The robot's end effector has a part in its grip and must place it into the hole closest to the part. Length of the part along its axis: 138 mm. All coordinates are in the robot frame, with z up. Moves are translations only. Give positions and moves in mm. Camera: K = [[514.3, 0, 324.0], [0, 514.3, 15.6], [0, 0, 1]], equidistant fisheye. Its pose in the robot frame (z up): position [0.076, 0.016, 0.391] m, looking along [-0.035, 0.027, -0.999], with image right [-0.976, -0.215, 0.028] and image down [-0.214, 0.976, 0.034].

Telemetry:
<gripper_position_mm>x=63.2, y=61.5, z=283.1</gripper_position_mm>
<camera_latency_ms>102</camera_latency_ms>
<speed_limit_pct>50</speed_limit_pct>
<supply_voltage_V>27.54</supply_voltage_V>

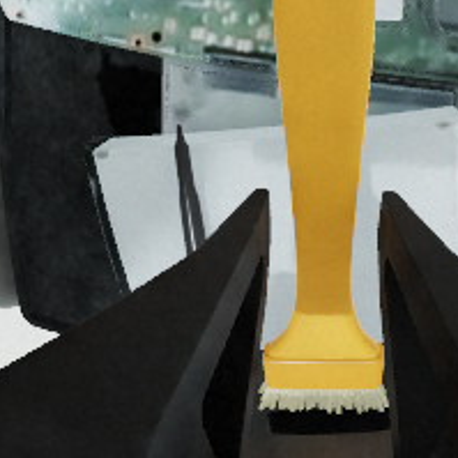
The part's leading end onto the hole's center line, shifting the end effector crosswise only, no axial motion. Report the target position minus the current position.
x=-2.1, y=-0.7, z=1.6
